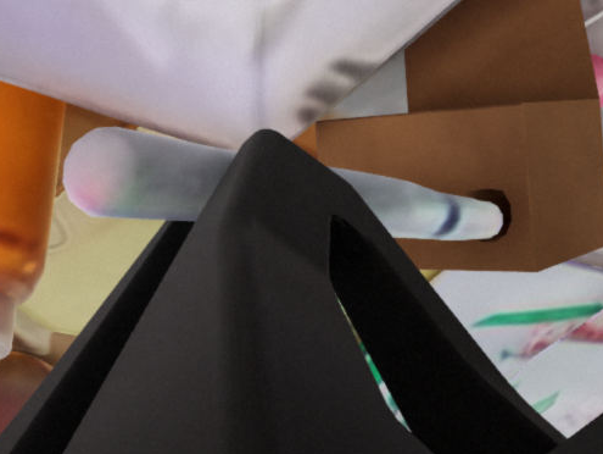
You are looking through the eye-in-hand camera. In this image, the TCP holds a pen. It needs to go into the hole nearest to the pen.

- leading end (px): [488, 220]
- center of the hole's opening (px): [486, 212]
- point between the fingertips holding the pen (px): [268, 190]
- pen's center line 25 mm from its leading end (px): [432, 213]
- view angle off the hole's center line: 31.4 degrees
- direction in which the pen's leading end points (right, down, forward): [0.40, 0.15, 0.90]
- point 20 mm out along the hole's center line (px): [427, 226]
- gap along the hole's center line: 7.3 mm
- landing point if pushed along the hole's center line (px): [508, 215]
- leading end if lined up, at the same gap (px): [466, 217]
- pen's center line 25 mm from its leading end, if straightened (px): [410, 240]
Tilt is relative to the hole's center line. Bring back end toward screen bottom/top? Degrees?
Toward screen bottom, 7.5°
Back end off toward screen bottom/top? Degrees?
Toward screen top, 7.5°
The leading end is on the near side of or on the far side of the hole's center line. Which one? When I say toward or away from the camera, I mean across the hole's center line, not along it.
near side
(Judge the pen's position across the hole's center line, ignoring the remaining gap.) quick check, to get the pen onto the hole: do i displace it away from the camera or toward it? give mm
away from the camera, 4.7 mm
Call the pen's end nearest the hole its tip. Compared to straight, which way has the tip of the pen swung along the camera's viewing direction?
Away from the camera
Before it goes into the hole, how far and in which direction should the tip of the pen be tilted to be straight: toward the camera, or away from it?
11.4° toward the camera
